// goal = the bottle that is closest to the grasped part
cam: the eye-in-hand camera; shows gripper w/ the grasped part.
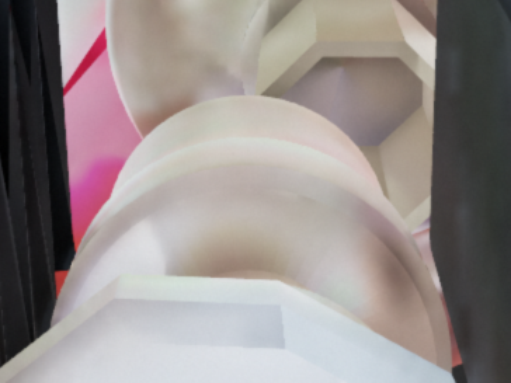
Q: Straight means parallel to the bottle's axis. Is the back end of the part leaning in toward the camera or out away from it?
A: toward
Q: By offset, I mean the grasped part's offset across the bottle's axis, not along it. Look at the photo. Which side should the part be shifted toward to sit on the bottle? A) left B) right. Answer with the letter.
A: B
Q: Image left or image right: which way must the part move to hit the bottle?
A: Image right
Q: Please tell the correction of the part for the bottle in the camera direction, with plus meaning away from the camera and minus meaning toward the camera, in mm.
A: -5.0 mm
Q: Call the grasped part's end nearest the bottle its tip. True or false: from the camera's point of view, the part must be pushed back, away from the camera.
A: False
